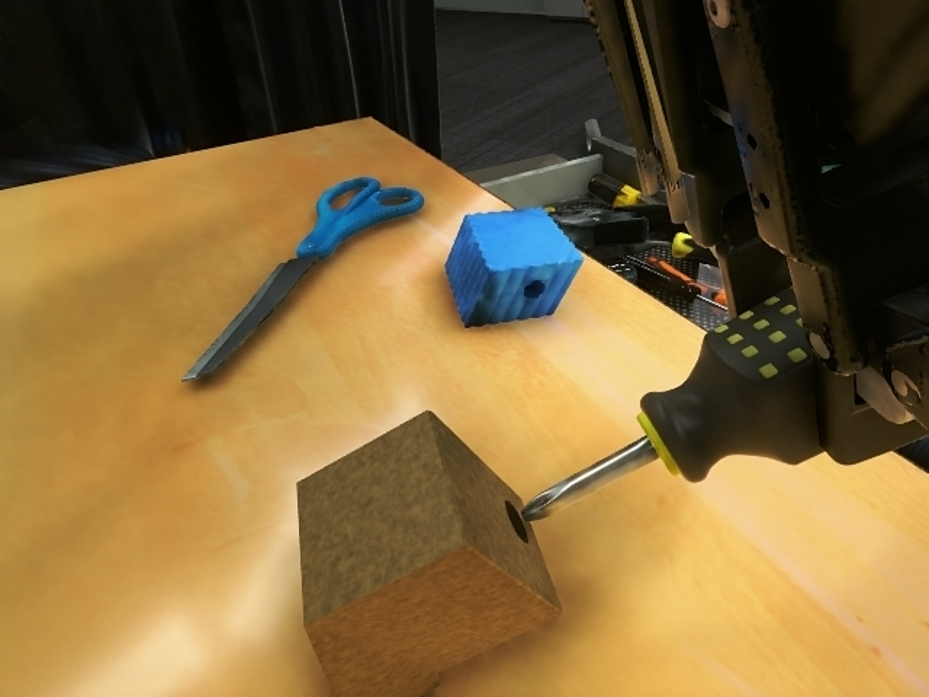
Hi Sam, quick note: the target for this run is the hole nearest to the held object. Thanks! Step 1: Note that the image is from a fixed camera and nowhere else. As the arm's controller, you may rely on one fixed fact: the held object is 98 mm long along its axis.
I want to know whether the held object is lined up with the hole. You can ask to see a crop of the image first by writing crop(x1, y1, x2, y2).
crop(460, 440, 630, 610)
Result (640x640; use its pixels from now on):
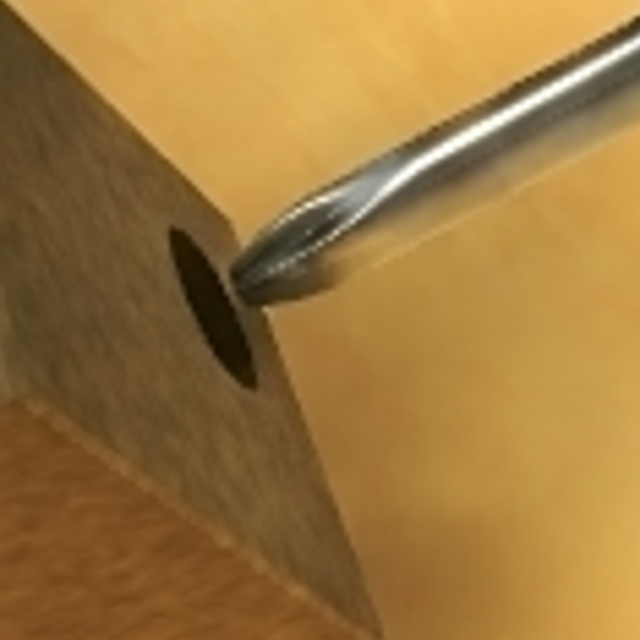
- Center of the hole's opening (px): (213, 308)
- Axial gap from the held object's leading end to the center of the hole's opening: 0.0022 m
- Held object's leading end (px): (237, 288)
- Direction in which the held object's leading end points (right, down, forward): [-0.85, 0.51, 0.17]
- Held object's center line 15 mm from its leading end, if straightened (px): (435, 189)

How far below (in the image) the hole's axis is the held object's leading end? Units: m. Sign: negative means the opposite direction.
-0.0005
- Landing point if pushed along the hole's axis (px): (209, 303)

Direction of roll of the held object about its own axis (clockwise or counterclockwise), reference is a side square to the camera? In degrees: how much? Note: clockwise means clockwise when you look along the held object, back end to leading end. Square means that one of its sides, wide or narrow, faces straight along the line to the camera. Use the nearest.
Can't tell exactly from this view: somewhere between 51 deg clockwise and 22 deg clockwise. I'd look again from closer, or from another side.
